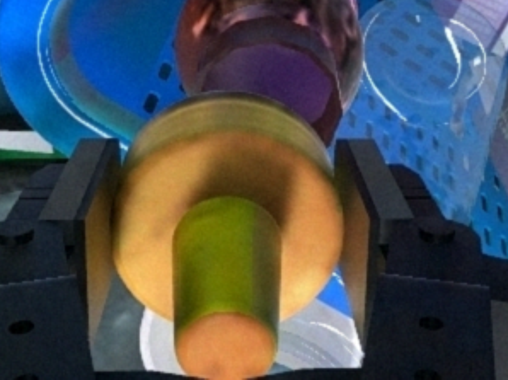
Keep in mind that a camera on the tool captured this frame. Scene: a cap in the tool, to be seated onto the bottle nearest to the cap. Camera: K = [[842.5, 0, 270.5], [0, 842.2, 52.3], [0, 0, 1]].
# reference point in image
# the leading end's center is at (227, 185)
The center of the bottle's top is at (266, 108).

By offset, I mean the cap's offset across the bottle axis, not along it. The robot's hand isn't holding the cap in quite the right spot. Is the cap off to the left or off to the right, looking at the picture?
It's off to the left.
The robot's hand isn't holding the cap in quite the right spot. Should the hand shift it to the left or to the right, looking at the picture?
It should shift it to the right.
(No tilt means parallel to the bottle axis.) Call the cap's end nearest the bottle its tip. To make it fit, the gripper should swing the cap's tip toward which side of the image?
Right
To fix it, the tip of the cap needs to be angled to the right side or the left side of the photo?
It needs to be angled to the right side.
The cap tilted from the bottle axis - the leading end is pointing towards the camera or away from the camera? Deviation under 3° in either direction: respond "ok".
ok
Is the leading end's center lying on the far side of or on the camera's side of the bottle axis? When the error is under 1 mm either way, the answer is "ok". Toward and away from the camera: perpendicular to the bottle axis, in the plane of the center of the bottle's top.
ok
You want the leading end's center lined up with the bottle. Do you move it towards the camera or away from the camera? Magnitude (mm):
towards, 1 mm
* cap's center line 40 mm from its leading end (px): (226, 317)
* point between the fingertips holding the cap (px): (227, 198)
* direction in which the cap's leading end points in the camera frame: [-0.05, -0.34, 0.94]
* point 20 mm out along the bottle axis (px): (264, 149)
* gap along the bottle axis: 35 mm
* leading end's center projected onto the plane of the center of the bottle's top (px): (236, 108)
